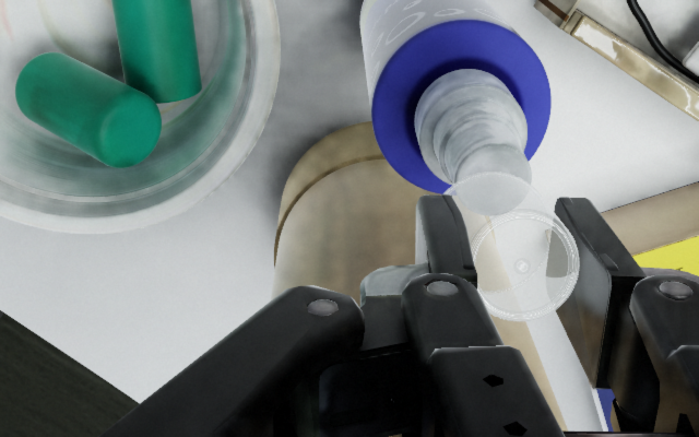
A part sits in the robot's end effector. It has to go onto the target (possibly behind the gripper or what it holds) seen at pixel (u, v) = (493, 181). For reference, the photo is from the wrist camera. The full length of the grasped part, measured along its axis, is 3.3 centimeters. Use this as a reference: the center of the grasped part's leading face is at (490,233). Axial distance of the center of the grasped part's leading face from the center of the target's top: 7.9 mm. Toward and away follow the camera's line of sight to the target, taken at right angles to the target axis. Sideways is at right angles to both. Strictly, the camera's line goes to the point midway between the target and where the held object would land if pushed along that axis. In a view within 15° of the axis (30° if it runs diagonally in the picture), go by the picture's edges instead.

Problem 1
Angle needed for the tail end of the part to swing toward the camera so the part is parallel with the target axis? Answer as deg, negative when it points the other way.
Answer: -14
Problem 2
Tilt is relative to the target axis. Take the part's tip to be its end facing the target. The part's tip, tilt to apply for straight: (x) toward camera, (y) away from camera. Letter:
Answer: x
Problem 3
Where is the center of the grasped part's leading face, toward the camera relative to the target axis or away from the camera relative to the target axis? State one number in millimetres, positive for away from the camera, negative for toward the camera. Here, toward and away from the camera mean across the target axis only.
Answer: 7.8
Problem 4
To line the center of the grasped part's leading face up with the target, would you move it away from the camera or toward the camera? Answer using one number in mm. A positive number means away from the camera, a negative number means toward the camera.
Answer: -7.8
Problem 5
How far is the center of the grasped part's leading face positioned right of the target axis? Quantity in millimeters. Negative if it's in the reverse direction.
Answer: -5.1
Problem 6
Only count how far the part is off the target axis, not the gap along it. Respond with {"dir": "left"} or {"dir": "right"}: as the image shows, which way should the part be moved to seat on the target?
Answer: {"dir": "right"}
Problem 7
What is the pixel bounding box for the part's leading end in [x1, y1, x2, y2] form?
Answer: [427, 171, 552, 294]
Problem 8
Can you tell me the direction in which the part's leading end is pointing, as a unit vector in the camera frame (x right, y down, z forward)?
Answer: [-0.01, -0.16, 0.99]
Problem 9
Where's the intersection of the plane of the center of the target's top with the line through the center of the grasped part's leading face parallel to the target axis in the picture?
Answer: (484,218)
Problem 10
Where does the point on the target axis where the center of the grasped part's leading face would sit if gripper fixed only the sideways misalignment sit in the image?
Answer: (500,194)
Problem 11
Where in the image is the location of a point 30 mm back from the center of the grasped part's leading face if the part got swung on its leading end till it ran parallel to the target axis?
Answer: (516,302)
